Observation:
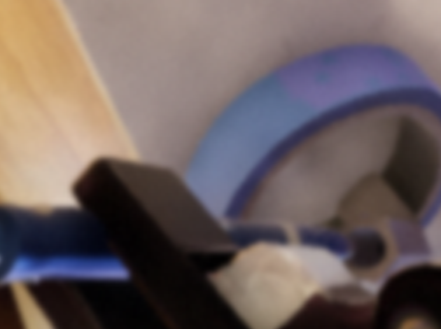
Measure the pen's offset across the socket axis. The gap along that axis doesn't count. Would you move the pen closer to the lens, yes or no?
Yes

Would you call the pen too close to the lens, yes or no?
No
